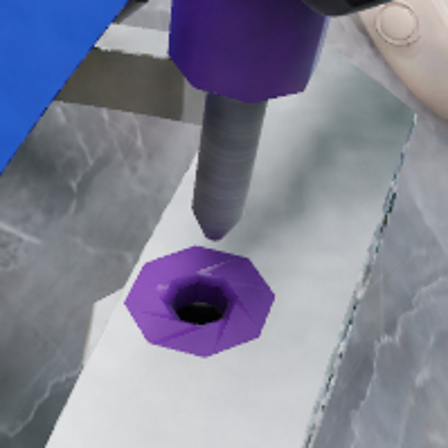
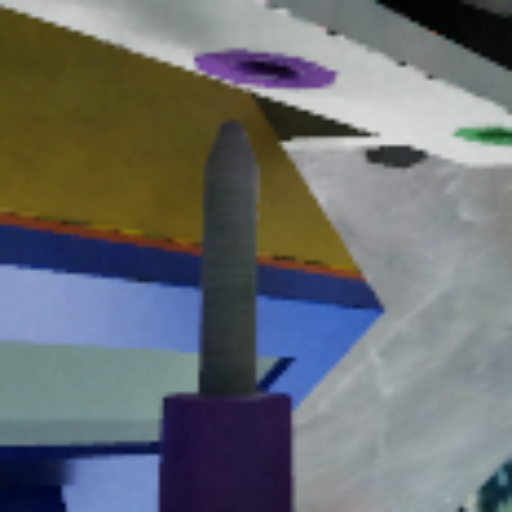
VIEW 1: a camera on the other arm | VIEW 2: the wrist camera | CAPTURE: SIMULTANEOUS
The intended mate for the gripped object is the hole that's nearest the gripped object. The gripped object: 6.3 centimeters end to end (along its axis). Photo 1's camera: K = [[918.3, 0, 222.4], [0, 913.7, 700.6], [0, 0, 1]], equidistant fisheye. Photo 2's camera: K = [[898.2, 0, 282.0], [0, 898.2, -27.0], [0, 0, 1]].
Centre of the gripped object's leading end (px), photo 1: [214, 234]
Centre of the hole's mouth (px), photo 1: [200, 298]
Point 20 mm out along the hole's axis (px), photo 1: [200, 181]
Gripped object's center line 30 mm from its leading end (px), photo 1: [246, 44]
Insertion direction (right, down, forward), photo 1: [-0.02, 0.25, 0.97]
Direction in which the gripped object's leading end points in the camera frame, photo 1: [-0.10, 0.16, 0.98]
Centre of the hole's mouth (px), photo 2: [265, 71]
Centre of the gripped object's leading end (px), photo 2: [231, 122]
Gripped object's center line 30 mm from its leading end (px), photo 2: [227, 414]
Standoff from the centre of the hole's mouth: 7.2 mm
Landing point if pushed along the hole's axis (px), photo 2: [239, 61]
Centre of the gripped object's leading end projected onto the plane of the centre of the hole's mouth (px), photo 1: [213, 273]
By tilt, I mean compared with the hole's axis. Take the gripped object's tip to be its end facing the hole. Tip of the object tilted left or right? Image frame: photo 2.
Left
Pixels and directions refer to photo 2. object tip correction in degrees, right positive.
7
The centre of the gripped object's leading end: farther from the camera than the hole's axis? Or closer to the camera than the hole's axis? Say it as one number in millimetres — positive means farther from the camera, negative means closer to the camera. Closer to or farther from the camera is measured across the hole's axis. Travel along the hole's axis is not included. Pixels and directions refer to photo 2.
-3.2
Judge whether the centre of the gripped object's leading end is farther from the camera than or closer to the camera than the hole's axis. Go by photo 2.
Closer
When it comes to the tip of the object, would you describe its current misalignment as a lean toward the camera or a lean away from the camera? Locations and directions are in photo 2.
Away
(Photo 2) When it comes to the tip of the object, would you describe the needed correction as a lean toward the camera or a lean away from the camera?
Toward
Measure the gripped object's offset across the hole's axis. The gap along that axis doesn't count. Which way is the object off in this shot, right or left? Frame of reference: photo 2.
It's off to the left.
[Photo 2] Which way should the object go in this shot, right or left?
It should go right.
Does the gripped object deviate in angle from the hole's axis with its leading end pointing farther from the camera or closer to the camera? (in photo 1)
Farther
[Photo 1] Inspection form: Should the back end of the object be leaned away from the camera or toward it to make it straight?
The back end should be leaned 5° away from the camera.
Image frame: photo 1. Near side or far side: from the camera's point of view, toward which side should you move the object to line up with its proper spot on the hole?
Near side
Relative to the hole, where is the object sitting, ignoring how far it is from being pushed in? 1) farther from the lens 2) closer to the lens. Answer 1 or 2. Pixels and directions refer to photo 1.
1
